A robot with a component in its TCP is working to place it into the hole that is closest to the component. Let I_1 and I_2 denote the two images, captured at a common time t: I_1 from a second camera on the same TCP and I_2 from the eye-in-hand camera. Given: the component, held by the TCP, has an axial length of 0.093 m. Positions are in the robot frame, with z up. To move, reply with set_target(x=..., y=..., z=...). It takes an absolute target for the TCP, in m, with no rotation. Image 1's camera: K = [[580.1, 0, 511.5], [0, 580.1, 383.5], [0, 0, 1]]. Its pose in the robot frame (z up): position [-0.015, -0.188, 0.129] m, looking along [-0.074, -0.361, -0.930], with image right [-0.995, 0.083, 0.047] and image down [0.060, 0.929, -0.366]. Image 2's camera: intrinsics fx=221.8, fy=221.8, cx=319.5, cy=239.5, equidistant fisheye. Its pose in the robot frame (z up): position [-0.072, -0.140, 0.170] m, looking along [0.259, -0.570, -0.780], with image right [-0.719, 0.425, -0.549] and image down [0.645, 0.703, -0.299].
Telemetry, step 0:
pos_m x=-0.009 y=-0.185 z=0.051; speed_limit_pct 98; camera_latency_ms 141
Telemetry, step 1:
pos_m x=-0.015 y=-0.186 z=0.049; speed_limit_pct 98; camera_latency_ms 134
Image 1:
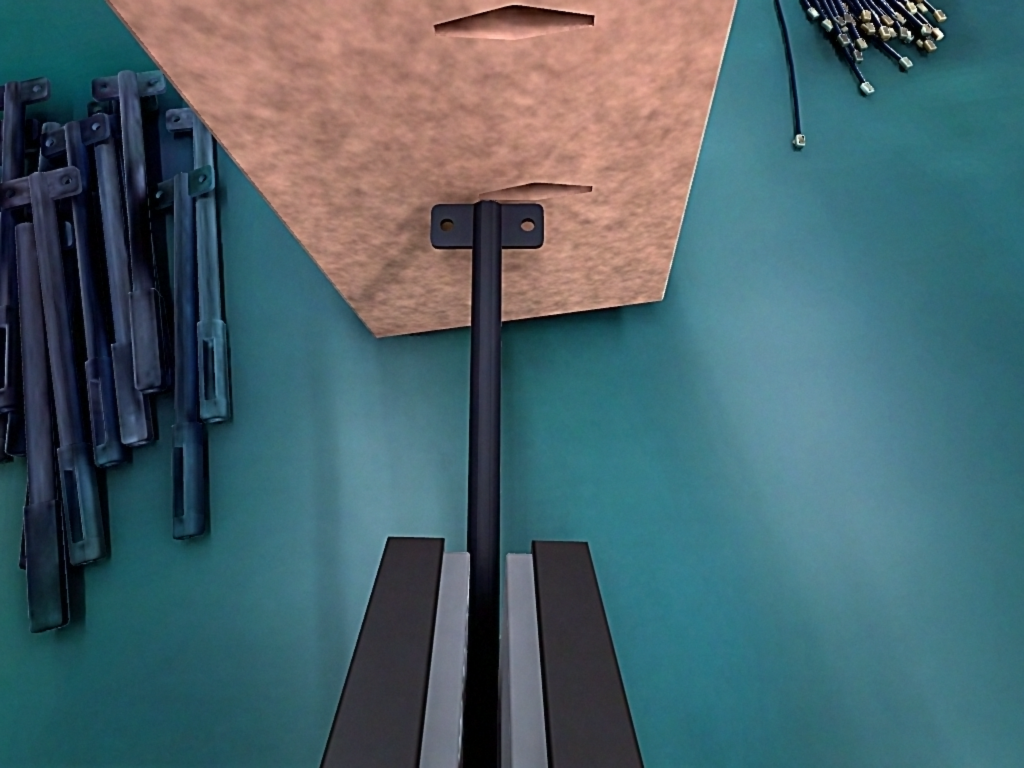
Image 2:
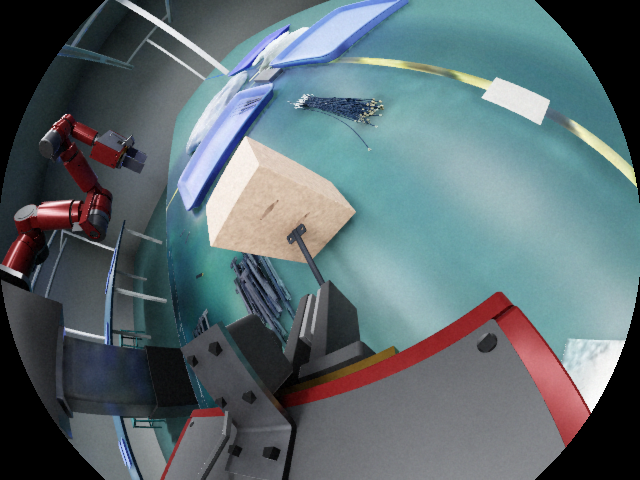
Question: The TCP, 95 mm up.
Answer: set_target(x=-0.015, y=-0.186, z=0.144)
